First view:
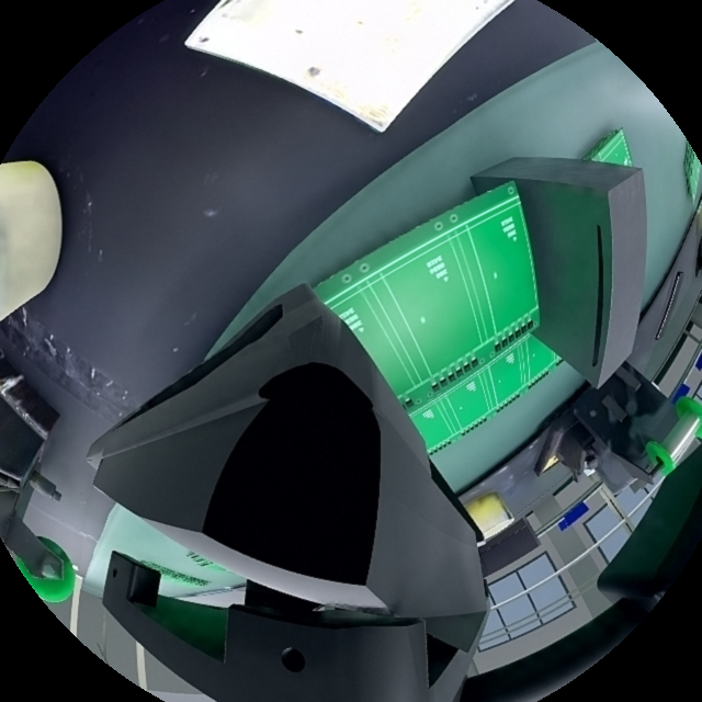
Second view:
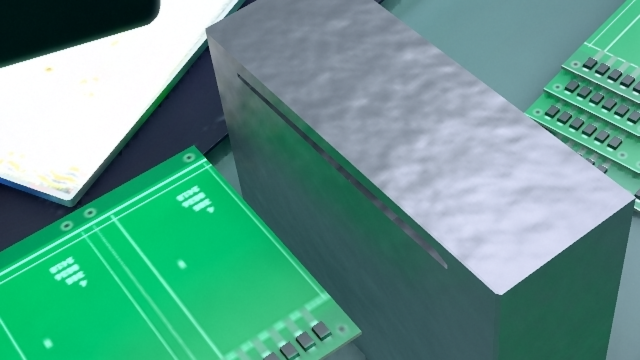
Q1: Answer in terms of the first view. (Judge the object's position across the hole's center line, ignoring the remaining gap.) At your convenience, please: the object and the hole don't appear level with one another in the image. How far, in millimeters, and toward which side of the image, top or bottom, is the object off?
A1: Toward the top, 36.3 mm
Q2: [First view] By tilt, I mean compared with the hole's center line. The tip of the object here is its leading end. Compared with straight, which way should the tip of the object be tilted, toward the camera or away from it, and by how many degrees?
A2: Toward the camera, 1.5°
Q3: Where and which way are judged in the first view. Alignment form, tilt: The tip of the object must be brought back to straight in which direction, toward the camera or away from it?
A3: The tip must be brought back 1.5° toward the camera.
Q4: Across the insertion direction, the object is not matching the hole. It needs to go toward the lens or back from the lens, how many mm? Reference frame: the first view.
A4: Toward the lens, 9.6 mm.
